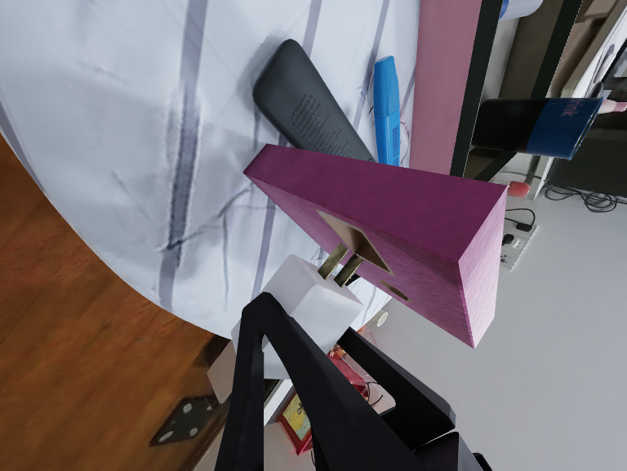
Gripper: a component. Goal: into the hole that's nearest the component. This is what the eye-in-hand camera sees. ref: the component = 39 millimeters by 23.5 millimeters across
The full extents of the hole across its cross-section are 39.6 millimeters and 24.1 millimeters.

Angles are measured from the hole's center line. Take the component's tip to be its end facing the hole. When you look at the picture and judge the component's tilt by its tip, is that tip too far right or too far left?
The tip is too far right.
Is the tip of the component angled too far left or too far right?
Too far right
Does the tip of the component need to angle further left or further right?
Further left
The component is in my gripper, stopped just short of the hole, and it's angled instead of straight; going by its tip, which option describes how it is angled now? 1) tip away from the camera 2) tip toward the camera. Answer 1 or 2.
2
